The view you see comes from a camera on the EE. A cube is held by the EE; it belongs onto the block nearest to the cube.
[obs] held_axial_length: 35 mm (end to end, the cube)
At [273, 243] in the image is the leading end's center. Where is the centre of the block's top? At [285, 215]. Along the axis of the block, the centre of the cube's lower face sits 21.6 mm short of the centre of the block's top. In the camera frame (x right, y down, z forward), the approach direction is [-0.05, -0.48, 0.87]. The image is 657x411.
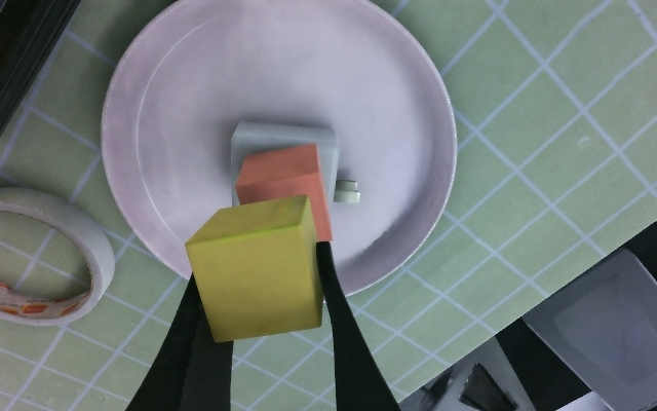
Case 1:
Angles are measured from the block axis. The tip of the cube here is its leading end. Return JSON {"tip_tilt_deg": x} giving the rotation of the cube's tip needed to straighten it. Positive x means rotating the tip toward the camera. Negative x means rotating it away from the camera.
{"tip_tilt_deg": 12}

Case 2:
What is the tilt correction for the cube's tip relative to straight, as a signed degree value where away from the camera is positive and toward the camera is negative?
-12°

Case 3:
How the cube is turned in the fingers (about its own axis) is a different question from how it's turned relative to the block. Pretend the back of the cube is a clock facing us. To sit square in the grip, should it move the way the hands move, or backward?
It should move the way the hands move, 3°.

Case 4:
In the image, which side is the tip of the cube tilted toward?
Right

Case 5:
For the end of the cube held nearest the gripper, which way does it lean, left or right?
left

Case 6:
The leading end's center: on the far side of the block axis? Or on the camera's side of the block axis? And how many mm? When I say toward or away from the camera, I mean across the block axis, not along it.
0.0 mm
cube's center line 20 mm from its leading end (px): [264, 265]
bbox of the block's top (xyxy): [233, 171, 333, 255]
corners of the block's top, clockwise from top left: [233, 186], [319, 171], [333, 241], [256, 255]
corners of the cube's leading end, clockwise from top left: [218, 208], [308, 192], [325, 276], [240, 290]
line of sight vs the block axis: 30 deg
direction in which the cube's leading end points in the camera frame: [0.02, -0.28, 0.96]
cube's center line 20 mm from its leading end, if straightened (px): [269, 277]
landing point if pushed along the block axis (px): [276, 214]
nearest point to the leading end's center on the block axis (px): [283, 244]
